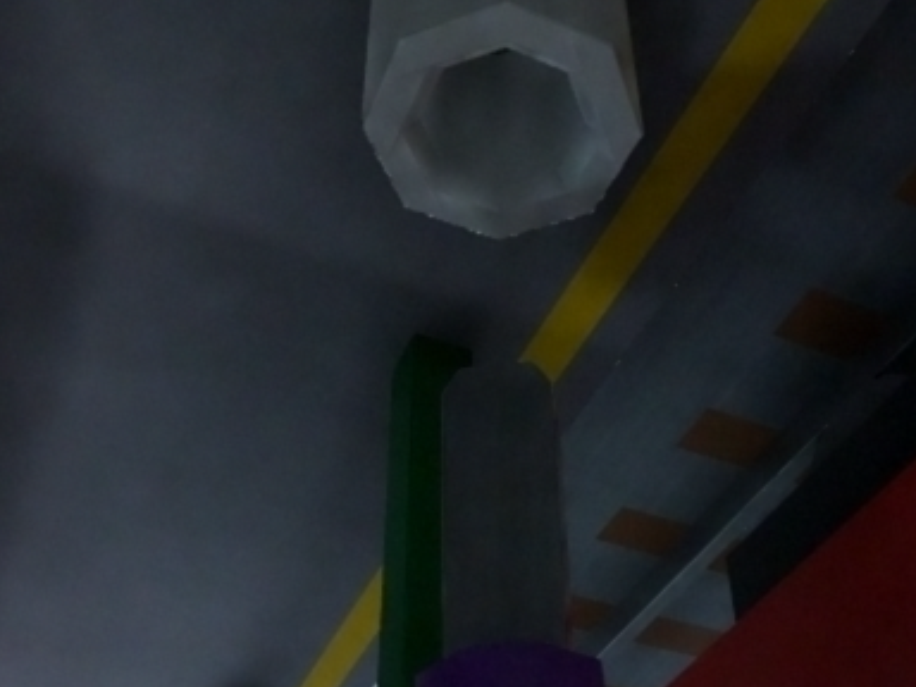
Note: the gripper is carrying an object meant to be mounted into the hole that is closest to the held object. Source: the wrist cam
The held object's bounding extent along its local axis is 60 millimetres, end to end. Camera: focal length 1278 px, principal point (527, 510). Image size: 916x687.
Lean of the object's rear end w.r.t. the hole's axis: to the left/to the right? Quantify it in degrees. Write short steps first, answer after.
Leading end at (501, 384)
20 mm back along its center line: (510, 624)
If it were straight, that would be at (506, 607)
The difference has a component of 3.5 px to the right
At about 14.99 px/mm, that's 3.5 / 14.99 = 0.2 mm
Its rear end leans asin(0.2 / 20) = 1° that way, so its leading end points to the left
So: 1 deg right
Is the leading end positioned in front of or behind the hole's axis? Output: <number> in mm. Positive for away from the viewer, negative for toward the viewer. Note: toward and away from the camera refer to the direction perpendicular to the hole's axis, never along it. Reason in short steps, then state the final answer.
Leading end at (501, 384), hole at (503, 132)
Gap along the axis ≈ 24.4 mm
Pushed straight in, it lands at (497, 179)
Its miss has a component of 47.2 px away from the viewer
Scale that way ≈ 9.68 px/mm
Offset = 47.2 / 9.68 = 4.9 mm
So: 4.9
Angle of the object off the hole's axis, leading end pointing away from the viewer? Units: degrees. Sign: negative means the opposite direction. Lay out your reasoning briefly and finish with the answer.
Leading end at (501, 384)
20 mm back along its center line: (510, 624)
If it were straight, that would be at (506, 607)
The difference has a component of 18.8 px away from the viewer
At about 8.15 px/mm, that's 18.8 / 8.15 = 2.3 mm
Its rear end leans asin(2.3 / 20) = 7° that way, so its leading end points toward the viewer
So: -7
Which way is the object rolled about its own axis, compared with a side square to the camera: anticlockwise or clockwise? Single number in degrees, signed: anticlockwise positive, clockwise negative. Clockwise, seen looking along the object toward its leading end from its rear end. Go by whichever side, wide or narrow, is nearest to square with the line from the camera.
6
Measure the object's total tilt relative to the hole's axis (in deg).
7
